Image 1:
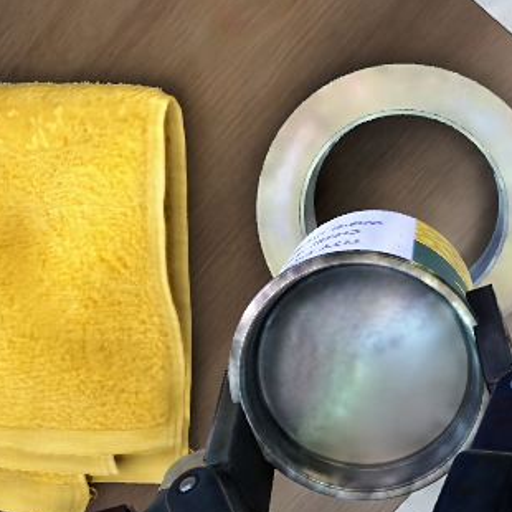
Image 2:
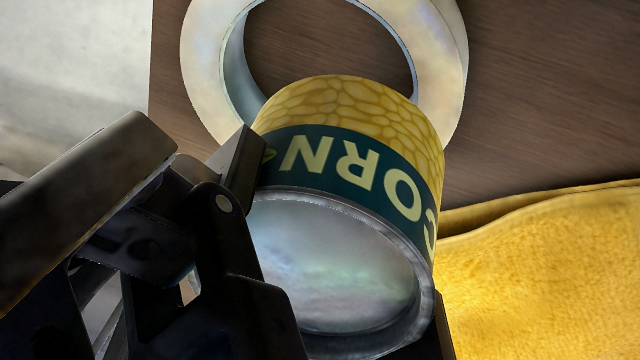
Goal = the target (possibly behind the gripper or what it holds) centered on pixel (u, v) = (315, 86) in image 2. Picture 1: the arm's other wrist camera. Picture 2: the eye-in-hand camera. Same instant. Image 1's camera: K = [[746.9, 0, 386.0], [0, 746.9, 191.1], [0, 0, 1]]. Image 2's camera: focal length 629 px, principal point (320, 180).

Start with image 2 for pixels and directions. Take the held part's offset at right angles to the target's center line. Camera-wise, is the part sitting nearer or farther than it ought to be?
nearer
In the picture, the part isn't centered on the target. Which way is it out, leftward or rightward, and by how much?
Rightward, 20 mm
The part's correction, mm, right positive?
-20 mm
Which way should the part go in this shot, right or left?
It should go left.
